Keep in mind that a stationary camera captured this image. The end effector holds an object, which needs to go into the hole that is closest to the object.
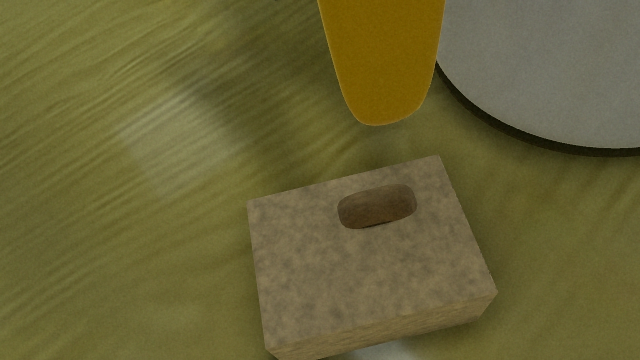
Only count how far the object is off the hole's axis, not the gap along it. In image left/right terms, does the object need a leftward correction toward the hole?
Yes
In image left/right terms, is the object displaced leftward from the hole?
No
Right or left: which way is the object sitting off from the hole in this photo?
right
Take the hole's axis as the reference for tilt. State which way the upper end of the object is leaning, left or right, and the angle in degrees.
Left, 2 degrees
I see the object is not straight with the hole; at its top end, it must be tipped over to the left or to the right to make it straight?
It must be tipped to the right.
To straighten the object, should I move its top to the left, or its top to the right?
Top to the right
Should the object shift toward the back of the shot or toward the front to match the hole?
Toward the front
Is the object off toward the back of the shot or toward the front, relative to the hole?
Toward the back
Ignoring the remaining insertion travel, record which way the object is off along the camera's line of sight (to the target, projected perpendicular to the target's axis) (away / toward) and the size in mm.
Away, 5.8 mm
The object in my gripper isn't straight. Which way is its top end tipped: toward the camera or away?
Away from the camera.
